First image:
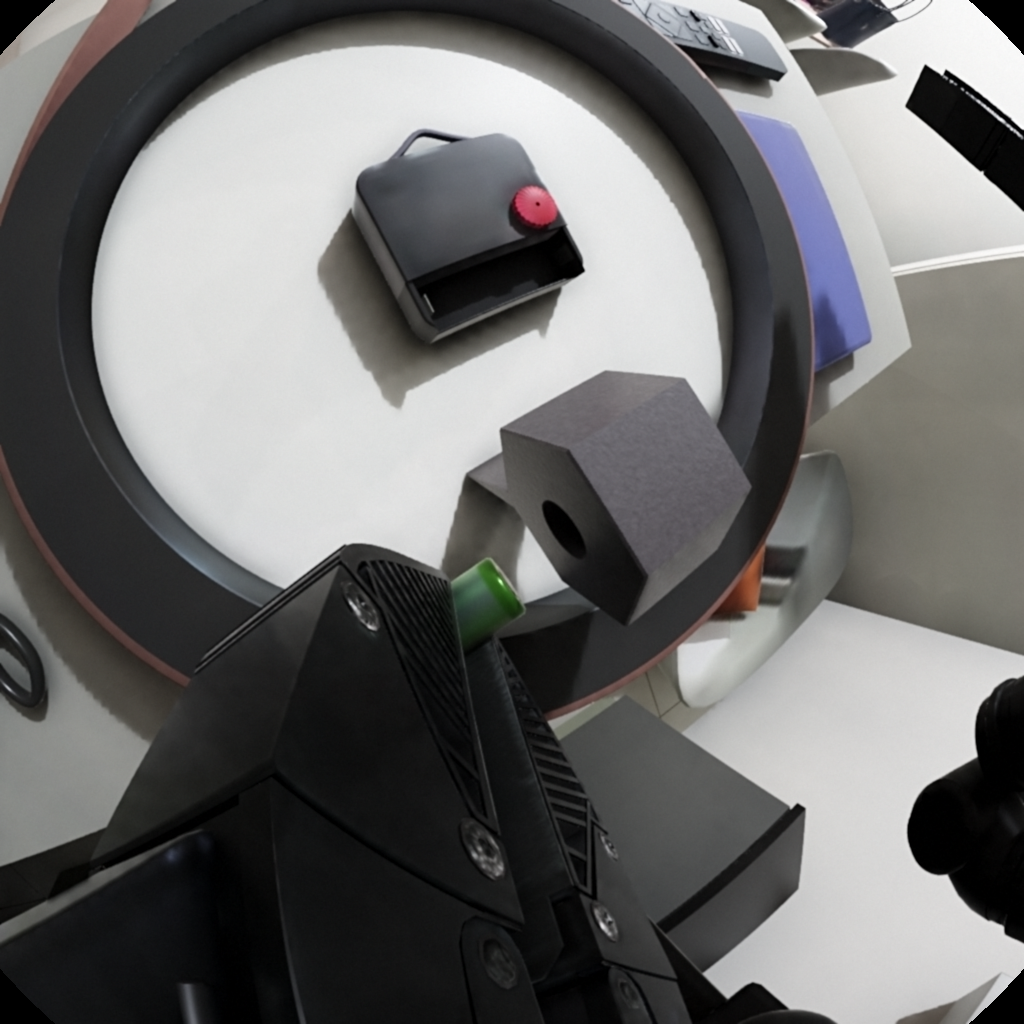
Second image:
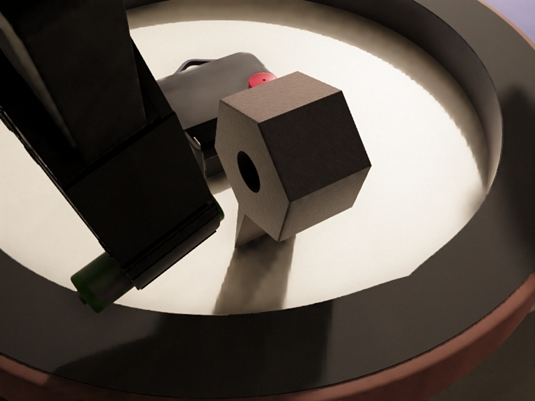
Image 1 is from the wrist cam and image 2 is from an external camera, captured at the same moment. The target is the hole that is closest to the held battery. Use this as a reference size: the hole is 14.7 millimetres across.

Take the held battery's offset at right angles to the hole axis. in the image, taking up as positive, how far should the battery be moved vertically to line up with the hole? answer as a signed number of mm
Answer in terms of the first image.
+2.6 mm

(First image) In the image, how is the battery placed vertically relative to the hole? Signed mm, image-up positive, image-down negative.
-2.6 mm

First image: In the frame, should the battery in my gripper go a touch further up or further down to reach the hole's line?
up

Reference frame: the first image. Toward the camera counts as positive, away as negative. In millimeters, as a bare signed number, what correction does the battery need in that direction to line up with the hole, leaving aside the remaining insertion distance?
3.0

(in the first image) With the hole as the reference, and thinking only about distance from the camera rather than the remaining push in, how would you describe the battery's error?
Further from the camera than the target

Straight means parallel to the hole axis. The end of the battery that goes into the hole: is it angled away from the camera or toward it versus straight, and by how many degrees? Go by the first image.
Toward the camera, 14°

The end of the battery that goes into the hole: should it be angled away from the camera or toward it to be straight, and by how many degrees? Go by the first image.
Away from the camera, 14°
